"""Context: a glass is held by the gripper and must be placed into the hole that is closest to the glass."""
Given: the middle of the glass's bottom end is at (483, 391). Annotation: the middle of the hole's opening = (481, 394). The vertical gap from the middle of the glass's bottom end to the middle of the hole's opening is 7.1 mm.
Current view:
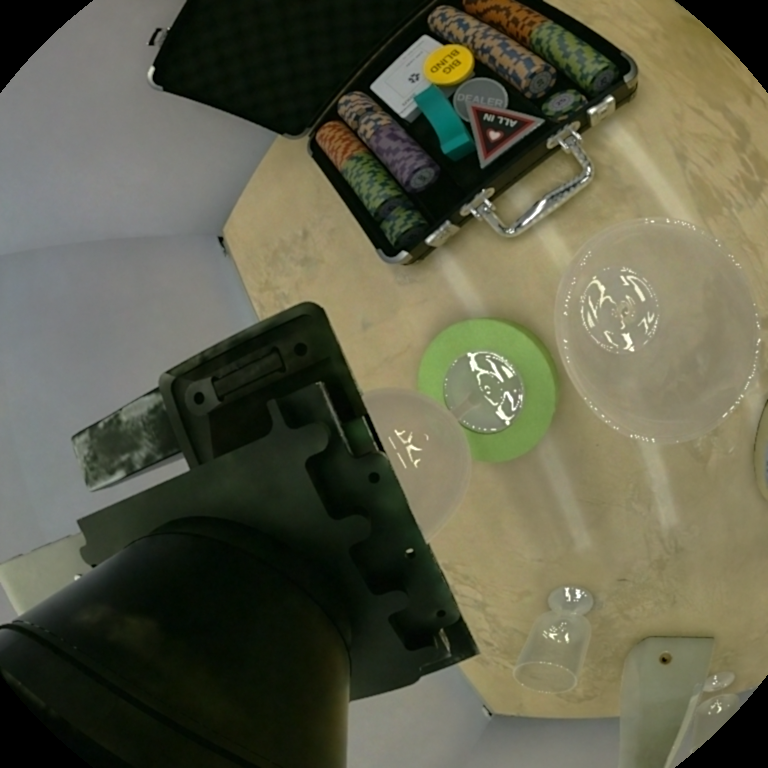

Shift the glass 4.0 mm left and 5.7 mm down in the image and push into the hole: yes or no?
Yes. It's already straight, so go ahead.
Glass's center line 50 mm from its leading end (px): (461, 410)
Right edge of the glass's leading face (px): (524, 398)
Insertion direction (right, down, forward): [0.59, -0.24, 0.77]
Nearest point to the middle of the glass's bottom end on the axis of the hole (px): (478, 396)
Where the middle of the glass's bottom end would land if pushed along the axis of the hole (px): (486, 389)
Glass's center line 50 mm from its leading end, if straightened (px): (459, 409)
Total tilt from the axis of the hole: 1°
